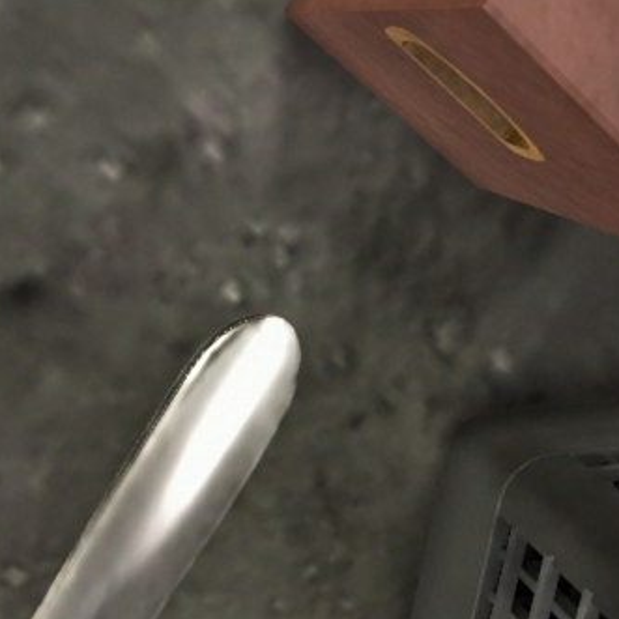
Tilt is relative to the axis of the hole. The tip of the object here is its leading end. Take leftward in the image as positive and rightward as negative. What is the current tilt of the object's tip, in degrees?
5°
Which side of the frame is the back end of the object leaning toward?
Right
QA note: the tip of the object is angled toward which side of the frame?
Left
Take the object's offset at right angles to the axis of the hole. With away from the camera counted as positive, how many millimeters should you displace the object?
-1.3 mm
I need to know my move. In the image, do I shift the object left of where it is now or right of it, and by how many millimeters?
Right of it, 1.0 mm
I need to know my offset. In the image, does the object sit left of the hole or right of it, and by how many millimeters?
Left of it, 1.0 mm
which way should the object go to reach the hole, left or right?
right
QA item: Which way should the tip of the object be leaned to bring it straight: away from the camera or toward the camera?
The tip should be leaned 11° toward the camera.
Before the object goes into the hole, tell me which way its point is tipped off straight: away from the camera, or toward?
Away
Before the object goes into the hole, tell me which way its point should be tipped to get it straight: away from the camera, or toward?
Toward
